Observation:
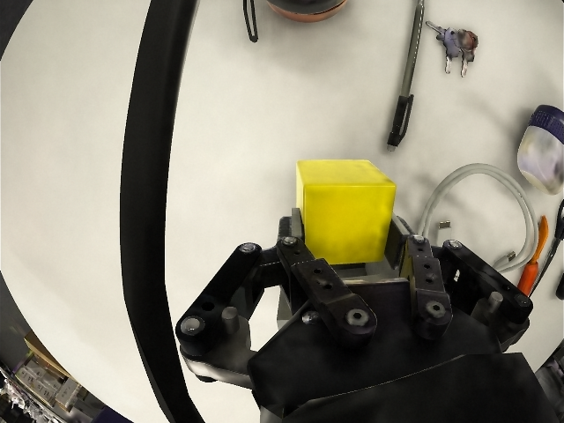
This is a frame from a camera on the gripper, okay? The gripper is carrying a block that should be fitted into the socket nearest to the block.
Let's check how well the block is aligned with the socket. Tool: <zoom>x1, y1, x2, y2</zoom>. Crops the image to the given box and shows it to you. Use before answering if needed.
<zoom>260, 100, 480, 320</zoom>
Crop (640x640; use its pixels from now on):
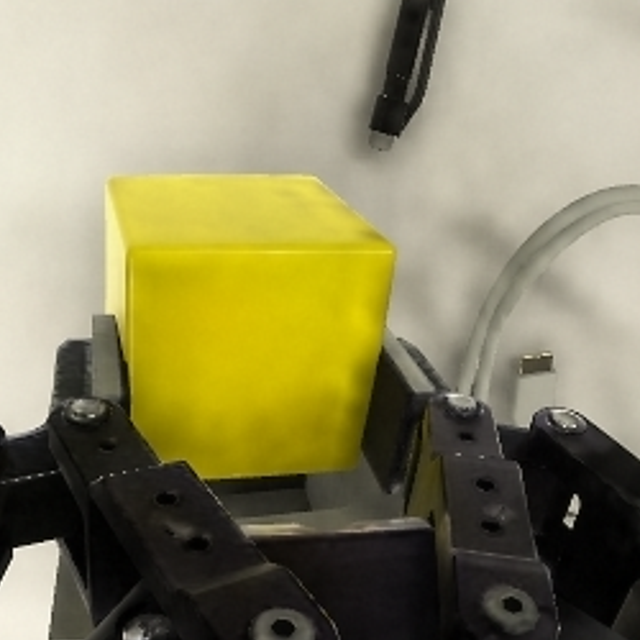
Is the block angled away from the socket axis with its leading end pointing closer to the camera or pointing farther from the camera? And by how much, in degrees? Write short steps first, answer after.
If it were straight, the block would be seen about 60° from end-on
It's seen about 58° from end-on
Its back end leans 60 - 58 = 2° closer to the camera, so its leading end points farther from the camera
Final answer: Farther, 2 degrees
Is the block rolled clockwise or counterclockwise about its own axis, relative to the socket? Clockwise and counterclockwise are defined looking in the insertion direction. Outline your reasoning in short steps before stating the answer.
Across its leading end, its midline runs from [113, 421] to [324, 410]
Matched to the socket, that would run from [113, 415] to [327, 416]
So it's rolled about 6° counterclockwise
Final answer: Counterclockwise
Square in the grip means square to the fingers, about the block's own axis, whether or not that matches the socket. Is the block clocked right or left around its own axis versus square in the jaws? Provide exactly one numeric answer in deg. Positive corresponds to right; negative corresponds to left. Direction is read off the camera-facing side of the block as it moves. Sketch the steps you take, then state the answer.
Across its leading end, its midline runs from [113, 421] to [324, 410]
Square in the fingers, that would run from [113, 417] to [326, 414]
So it's rolled about 3° right
Final answer: 3
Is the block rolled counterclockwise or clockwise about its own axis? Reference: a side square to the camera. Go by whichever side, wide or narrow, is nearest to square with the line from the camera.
Counterclockwise
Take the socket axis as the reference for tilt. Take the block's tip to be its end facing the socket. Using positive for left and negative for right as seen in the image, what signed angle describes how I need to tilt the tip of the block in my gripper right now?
-7°
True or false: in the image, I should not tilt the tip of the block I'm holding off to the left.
True
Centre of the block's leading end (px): [222, 416]
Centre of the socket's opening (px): [222, 455]
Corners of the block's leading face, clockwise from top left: [105, 368], [296, 361], [359, 472], [122, 487]
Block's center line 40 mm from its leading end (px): [235, 250]
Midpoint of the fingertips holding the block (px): [232, 348]
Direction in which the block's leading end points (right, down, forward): [0.02, 0.90, 0.44]
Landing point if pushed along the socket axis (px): [223, 463]
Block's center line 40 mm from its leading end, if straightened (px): [213, 247]
